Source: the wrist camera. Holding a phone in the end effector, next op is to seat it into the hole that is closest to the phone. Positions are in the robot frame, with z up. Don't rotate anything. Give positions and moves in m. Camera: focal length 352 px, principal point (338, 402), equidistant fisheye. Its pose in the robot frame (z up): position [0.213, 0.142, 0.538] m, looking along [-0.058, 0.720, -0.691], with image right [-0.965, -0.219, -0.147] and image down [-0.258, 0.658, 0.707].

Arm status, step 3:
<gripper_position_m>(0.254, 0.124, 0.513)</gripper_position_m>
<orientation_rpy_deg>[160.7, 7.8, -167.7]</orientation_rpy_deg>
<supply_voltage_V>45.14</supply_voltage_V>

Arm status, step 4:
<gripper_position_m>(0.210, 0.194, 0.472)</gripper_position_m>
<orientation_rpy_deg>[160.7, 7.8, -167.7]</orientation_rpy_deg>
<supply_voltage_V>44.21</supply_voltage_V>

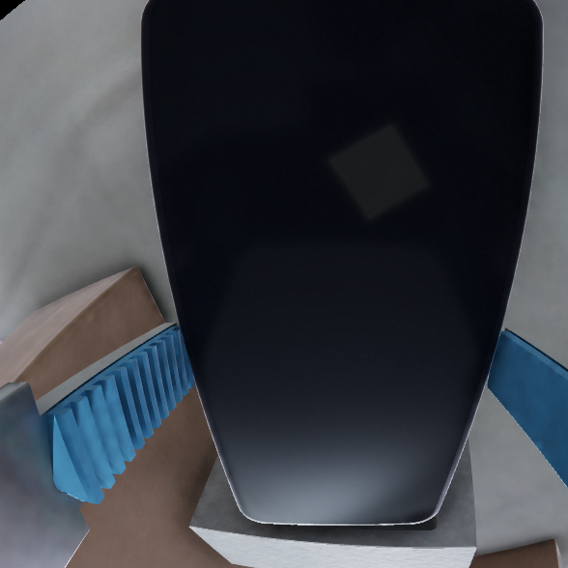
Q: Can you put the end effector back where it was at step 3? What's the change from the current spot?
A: (0.044, -0.070, 0.041)

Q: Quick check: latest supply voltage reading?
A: 44.21 V

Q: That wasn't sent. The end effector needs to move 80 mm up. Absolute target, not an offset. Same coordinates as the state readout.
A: (0.210, 0.194, 0.552)
